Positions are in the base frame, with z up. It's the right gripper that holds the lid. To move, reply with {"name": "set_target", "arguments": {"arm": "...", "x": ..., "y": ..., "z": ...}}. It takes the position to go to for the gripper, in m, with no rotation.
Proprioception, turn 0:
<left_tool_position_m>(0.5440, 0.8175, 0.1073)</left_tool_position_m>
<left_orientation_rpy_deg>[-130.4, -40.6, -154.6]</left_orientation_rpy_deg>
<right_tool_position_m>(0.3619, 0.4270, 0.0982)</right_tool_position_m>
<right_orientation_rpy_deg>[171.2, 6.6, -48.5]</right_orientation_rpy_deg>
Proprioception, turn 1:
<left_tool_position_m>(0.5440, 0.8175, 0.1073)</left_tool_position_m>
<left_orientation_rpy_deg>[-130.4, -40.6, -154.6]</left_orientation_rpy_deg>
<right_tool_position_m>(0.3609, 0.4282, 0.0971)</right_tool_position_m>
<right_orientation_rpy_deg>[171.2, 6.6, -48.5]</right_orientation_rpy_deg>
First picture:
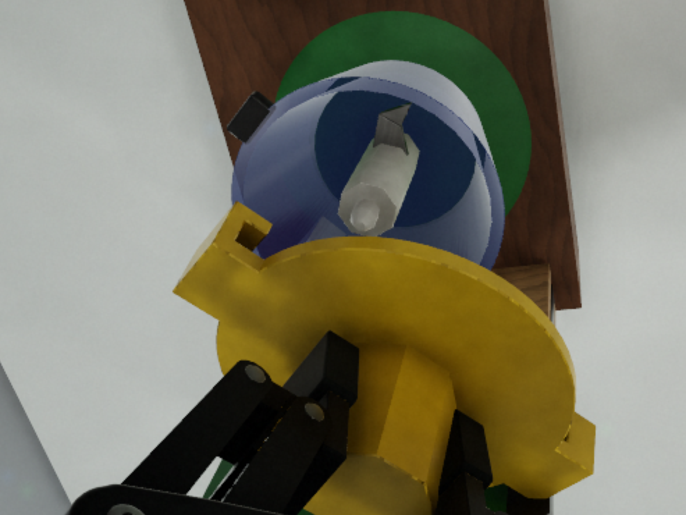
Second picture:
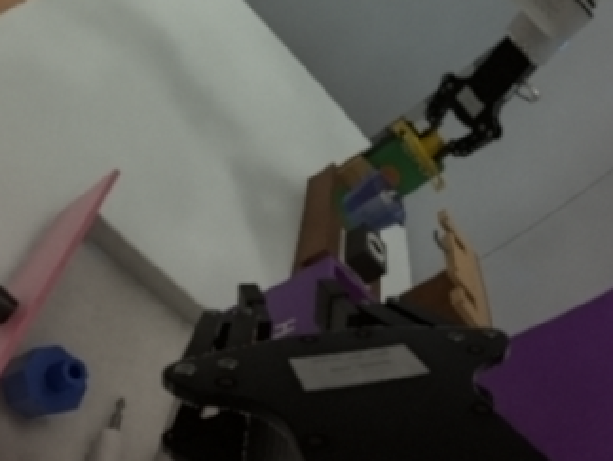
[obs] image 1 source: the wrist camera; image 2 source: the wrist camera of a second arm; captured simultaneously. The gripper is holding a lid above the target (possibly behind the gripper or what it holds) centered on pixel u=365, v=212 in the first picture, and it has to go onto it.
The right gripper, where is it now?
(0.3609, 0.4282, 0.0971)

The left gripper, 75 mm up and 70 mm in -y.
{"name": "set_target", "arguments": {"arm": "left", "x": 0.5440, "y": 0.7475, "z": 0.1823}}

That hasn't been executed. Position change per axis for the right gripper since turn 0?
(-0.0010, 0.0012, -0.0011)

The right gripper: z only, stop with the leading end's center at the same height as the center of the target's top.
{"name": "set_target", "arguments": {"arm": "right", "x": 0.3609, "y": 0.4282, "z": 0.0529}}
